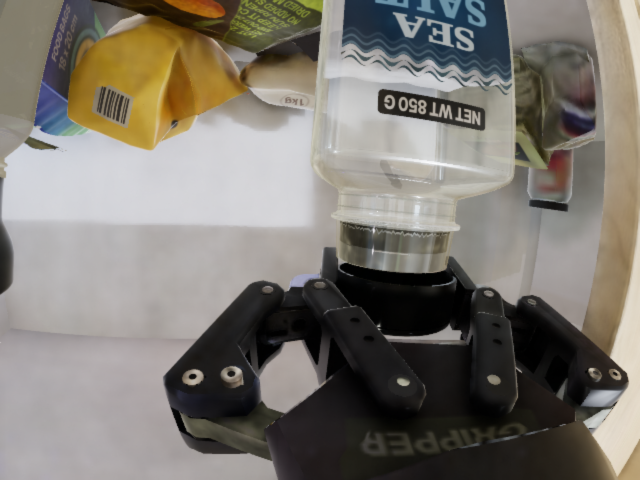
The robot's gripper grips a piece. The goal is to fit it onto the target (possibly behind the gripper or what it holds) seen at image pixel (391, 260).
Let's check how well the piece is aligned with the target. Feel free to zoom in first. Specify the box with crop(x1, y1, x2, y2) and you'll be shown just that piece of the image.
crop(290, 170, 490, 370)
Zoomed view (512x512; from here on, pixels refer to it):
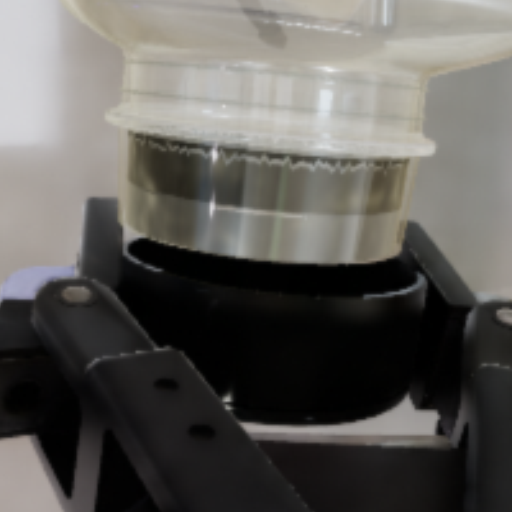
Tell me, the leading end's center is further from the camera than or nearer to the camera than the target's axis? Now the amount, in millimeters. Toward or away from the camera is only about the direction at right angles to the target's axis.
Can't tell exactly from this view: probably between 6 mm nearer and 5 mm further. I'd look again from closer, or from another side.
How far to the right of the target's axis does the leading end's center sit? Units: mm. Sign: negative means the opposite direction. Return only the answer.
3
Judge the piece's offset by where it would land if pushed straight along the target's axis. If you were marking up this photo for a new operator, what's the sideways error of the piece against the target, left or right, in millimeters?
Right, 3 mm
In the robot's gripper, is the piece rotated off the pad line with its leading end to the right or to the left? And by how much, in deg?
0.1° left
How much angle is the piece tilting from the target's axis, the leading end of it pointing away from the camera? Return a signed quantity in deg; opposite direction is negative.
0.9
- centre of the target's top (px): (259, 231)
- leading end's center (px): (273, 259)
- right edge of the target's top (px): (401, 246)
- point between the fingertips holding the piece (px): (249, 243)
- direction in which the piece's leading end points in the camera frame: [0.07, -0.99, -0.12]
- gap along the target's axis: 5 mm
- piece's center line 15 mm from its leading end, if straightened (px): (262, 340)
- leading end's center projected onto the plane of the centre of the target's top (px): (276, 229)
